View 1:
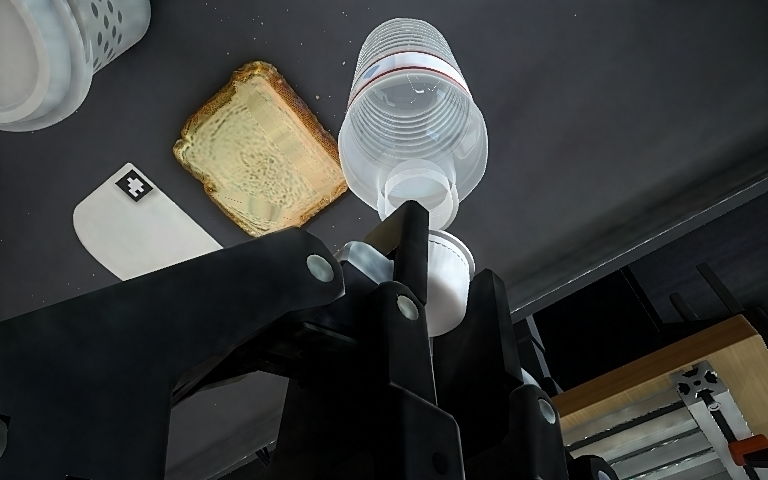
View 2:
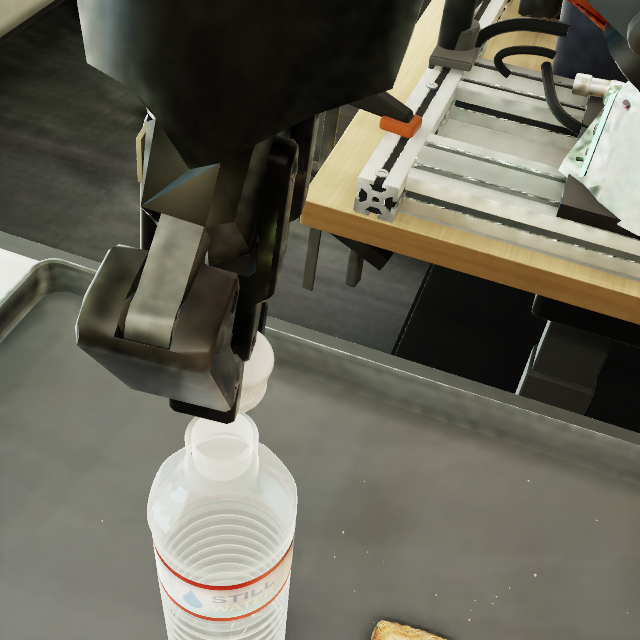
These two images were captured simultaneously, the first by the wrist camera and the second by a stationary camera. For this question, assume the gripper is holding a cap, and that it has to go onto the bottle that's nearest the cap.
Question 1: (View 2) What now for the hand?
Tilt the cap's rear end 12.0° to the left and 7.7° further from the camera, pivoting on its leading end. Shift the cap 1.8 mm to the left and 1.3 mm nearer to the camera. Then slide it straight on.

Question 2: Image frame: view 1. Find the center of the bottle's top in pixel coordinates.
[418, 207]

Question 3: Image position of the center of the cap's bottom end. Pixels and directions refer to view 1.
[425, 263]

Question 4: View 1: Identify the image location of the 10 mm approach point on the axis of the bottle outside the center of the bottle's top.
[420, 223]

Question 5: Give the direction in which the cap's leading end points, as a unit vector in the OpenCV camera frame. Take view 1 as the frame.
[0.21, -0.63, 0.74]

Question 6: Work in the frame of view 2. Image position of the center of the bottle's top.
[222, 433]

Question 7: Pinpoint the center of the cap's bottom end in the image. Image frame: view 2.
[226, 379]

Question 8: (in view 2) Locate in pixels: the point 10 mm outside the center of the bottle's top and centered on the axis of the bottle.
[221, 416]

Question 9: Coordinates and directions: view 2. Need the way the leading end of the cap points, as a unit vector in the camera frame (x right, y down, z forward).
[-0.29, 0.59, 0.75]

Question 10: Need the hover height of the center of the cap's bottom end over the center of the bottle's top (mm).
28.2

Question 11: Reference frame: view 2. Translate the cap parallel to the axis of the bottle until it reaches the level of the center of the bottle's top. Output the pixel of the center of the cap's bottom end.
[227, 430]

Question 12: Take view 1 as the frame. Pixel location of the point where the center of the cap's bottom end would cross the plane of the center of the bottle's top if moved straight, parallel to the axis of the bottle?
[419, 213]
